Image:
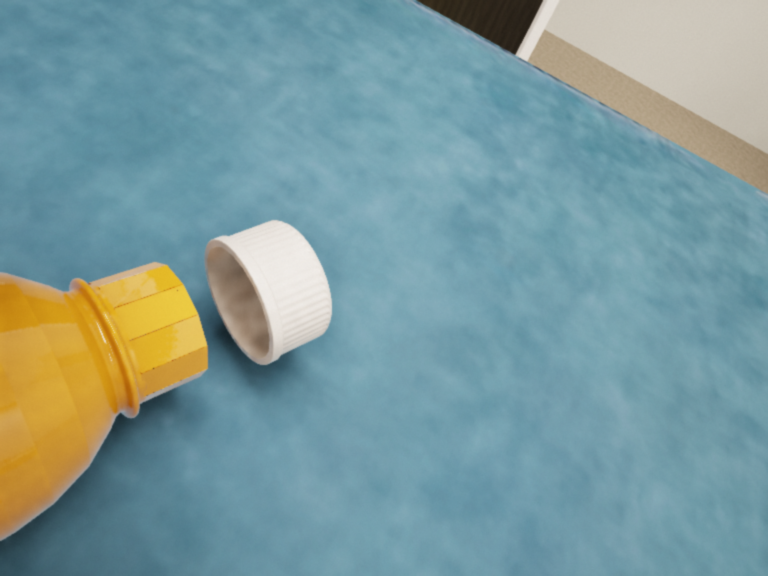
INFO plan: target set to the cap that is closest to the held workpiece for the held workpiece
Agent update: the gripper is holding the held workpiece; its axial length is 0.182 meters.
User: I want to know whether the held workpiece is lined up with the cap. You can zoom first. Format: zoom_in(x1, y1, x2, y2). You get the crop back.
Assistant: zoom_in(0, 110, 440, 550)
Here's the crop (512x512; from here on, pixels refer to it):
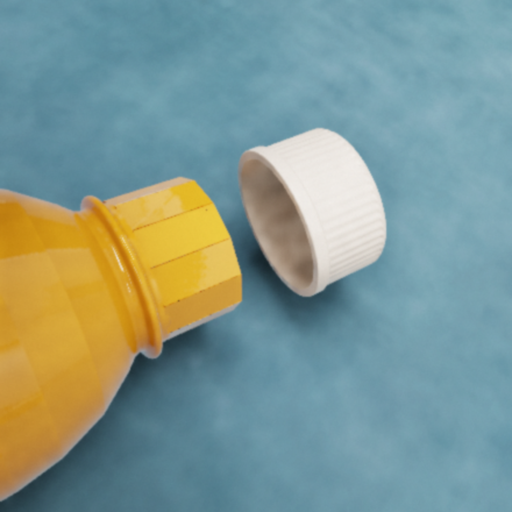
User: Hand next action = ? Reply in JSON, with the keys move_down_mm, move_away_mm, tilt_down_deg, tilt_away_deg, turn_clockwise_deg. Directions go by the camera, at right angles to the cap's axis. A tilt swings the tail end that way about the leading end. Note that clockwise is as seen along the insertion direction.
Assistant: {"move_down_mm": 2.4, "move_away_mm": -1.2, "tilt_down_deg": 1, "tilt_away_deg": 4, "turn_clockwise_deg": 0}
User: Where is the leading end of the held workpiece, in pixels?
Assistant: [207, 244]
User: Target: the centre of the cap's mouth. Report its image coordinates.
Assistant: [275, 225]
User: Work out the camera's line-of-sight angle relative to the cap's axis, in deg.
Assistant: 71
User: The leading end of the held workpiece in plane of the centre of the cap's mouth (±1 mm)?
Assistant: No
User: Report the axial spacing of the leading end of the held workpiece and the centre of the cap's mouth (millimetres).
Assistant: 17.6
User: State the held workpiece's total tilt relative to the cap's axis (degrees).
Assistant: 4
